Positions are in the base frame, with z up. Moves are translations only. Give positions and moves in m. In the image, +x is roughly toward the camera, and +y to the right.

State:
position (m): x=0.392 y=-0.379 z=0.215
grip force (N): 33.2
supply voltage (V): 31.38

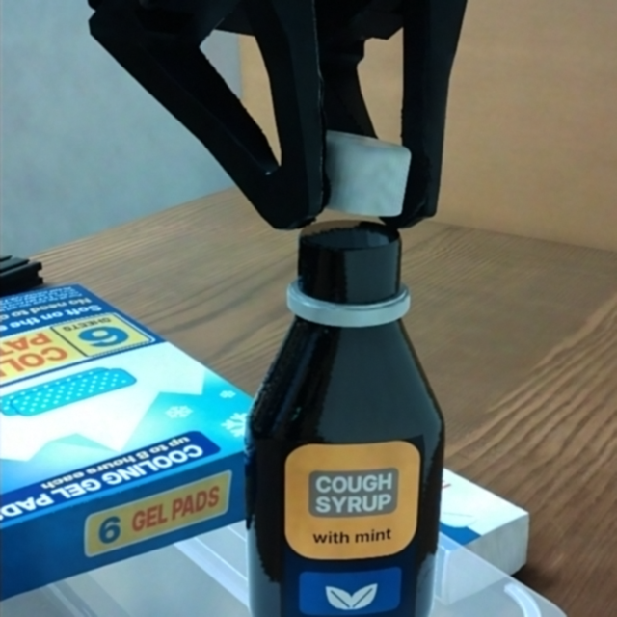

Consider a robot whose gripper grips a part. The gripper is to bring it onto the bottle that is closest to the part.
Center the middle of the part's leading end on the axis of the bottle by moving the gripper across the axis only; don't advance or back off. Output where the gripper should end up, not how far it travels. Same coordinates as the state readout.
x=0.396 y=-0.376 z=0.215

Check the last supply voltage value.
31.38 V

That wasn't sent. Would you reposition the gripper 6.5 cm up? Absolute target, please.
x=0.392 y=-0.379 z=0.280
